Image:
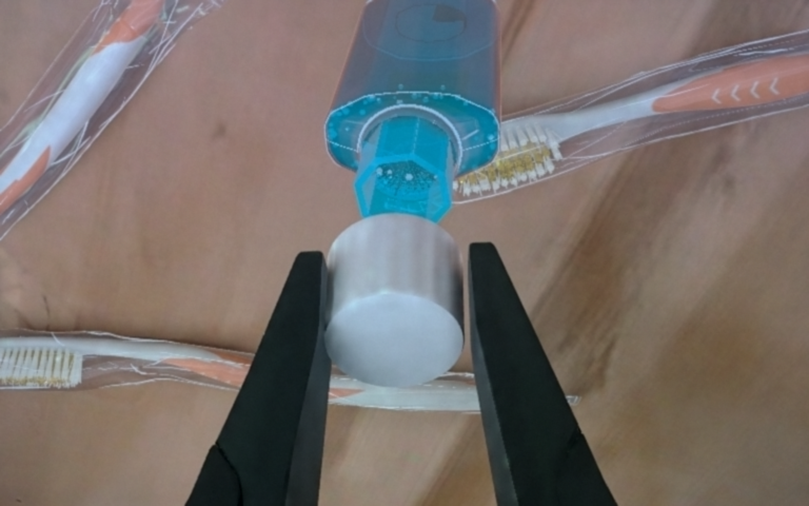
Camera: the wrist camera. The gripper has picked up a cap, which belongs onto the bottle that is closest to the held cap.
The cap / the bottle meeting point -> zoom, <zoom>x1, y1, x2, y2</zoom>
<zoom>260, 110, 520, 370</zoom>
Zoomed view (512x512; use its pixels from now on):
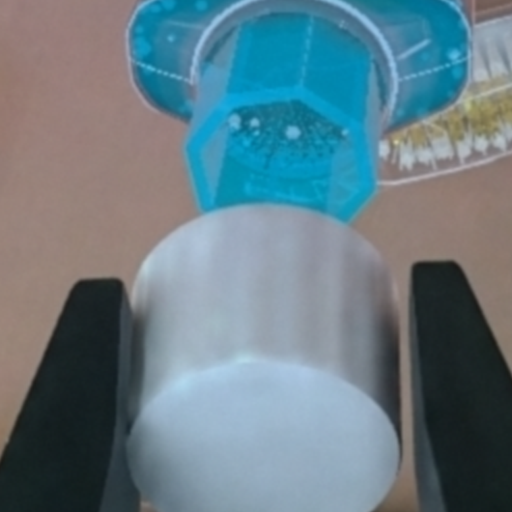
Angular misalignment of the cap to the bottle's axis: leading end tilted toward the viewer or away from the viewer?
Toward
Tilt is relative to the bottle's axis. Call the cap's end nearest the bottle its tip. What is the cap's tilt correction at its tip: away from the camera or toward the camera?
The tip needs 6° away from the camera.
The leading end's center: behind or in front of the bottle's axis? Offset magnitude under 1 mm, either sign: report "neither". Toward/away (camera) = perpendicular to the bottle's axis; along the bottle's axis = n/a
Behind
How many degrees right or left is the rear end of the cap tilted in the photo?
5° right.
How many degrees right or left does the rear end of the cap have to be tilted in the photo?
5° left.
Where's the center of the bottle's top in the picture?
(281, 169)
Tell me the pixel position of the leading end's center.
(265, 304)
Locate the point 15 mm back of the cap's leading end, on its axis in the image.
(263, 431)
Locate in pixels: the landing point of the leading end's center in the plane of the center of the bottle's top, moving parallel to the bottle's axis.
(280, 211)
